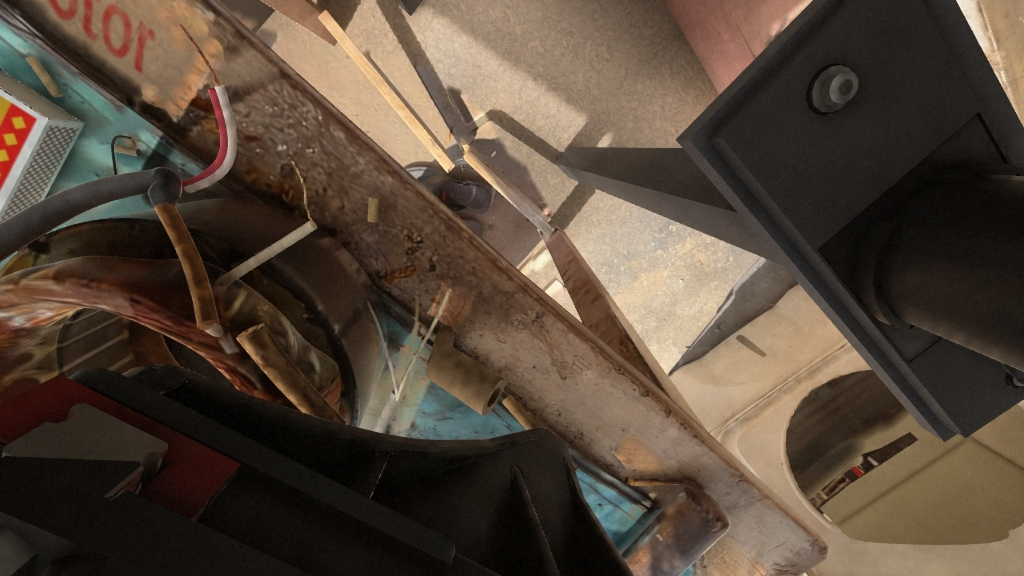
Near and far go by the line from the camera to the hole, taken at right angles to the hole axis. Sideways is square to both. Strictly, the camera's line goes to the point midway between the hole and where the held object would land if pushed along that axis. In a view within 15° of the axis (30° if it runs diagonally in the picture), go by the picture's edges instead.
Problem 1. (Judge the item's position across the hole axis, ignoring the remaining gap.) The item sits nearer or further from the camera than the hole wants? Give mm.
Nearer, 8 mm.
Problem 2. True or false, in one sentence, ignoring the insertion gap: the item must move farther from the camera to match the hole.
True, it must move farther from the camera.
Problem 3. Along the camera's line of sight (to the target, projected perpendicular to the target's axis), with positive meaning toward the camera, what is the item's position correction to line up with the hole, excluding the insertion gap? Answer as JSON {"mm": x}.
{"mm": -8}
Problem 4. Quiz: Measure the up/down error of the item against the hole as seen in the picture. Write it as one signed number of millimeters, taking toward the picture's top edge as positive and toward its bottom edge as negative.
+2 mm
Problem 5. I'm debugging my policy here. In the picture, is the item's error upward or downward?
Upward
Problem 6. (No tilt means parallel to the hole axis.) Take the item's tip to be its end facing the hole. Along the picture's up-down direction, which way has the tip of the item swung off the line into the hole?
Upward
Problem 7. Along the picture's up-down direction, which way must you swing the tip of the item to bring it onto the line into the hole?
Downward
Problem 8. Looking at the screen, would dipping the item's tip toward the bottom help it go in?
Yes
